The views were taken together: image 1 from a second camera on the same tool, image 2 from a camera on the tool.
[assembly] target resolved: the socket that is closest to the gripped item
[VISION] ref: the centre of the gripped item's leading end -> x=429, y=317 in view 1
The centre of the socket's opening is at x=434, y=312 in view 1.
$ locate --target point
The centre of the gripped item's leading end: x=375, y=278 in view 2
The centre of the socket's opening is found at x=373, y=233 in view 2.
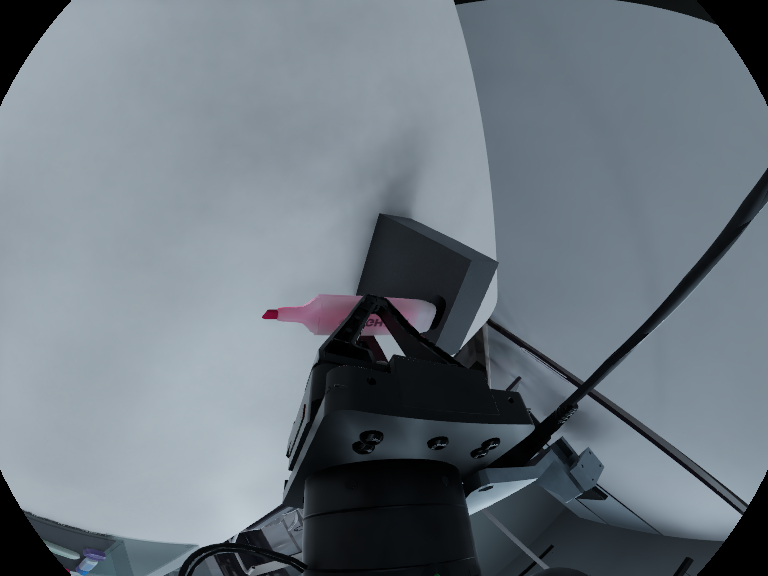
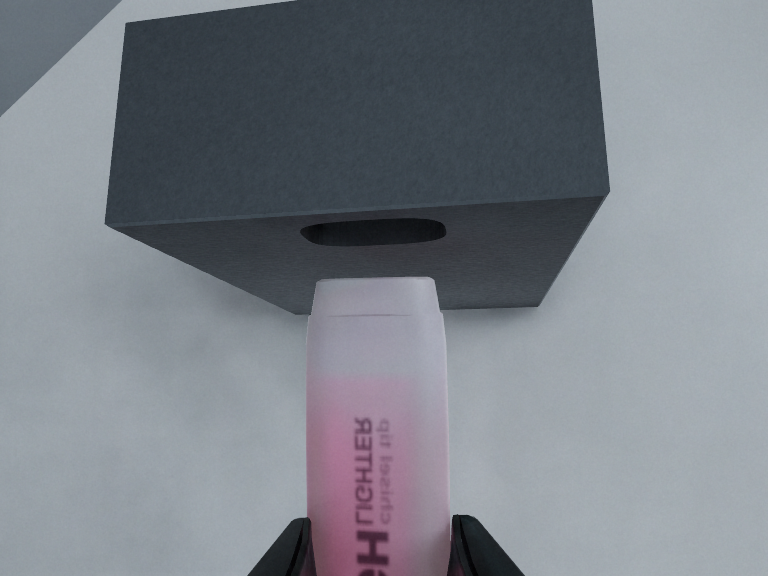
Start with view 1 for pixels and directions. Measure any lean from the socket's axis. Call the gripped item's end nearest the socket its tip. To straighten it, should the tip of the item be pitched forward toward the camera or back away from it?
The tip should be pitched back away from the camera.
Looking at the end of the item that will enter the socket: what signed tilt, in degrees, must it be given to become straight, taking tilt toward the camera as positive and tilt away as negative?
-8°
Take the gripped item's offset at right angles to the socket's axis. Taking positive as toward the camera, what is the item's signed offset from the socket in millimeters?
+2.1 mm
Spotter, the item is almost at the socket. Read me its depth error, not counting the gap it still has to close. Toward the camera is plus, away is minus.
+2.1 mm
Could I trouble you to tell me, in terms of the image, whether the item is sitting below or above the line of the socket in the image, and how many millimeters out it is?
Below, 3.0 mm
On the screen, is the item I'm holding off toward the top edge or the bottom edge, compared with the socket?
bottom
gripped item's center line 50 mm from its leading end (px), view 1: x=364, y=316
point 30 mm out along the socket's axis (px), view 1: x=405, y=317
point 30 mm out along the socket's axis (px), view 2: x=373, y=400
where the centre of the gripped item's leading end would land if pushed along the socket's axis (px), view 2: x=375, y=227
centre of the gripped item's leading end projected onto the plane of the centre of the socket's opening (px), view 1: x=437, y=315
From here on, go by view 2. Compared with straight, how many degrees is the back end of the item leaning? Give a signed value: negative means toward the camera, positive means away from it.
+11°
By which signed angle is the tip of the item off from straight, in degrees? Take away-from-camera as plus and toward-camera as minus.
-11°
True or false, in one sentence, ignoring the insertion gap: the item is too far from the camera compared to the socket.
False, it is not too far from the camera.
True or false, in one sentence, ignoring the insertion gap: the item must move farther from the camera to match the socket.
True, it must move farther from the camera.
